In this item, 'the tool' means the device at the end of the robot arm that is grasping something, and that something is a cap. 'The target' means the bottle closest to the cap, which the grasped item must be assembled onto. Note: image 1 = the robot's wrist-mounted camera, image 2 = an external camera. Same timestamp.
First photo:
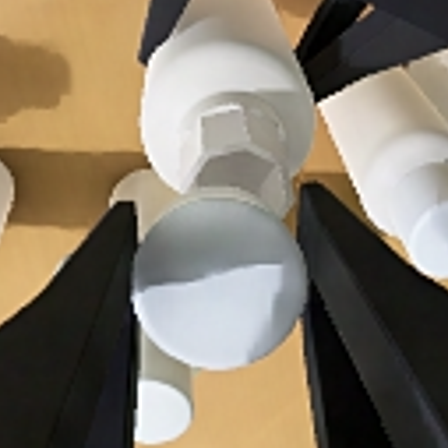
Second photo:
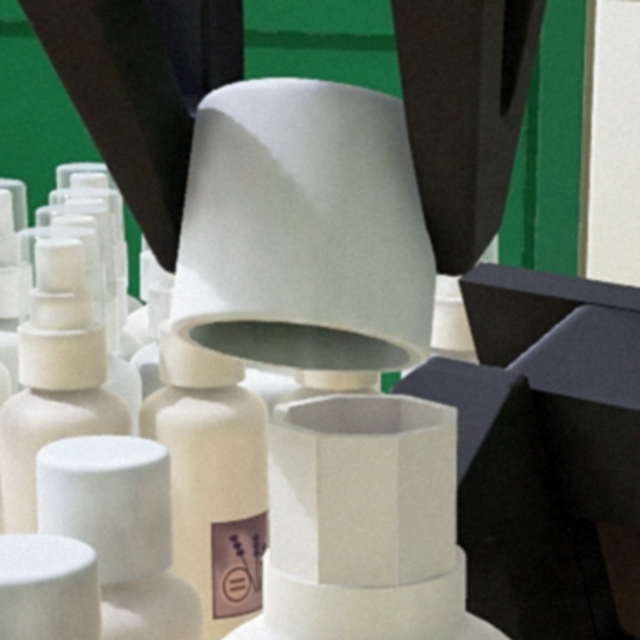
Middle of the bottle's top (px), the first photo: (238, 194)
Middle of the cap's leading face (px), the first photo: (217, 260)
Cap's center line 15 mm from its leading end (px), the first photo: (218, 276)
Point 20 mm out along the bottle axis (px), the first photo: (248, 256)
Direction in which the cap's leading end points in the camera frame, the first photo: [-0.03, 0.07, 1.00]
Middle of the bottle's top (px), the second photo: (365, 414)
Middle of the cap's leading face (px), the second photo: (300, 346)
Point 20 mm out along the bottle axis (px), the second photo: (366, 217)
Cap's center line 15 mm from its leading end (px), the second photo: (315, 197)
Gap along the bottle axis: 0.008 m
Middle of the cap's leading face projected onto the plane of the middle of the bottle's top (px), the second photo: (300, 429)
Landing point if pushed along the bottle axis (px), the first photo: (215, 235)
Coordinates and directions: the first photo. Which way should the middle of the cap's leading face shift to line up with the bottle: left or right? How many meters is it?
0.005 m right
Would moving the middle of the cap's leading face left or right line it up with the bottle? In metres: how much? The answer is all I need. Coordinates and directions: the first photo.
0.005 m right
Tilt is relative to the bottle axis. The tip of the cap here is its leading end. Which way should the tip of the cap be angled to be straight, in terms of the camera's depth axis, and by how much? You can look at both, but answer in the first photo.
Toward the camera, 23.7°
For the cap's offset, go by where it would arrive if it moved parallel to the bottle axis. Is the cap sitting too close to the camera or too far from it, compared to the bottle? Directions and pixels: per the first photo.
Too far
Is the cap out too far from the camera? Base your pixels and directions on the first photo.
Yes
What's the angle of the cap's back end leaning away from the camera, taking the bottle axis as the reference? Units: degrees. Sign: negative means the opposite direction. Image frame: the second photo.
23.0
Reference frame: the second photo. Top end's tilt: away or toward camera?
away
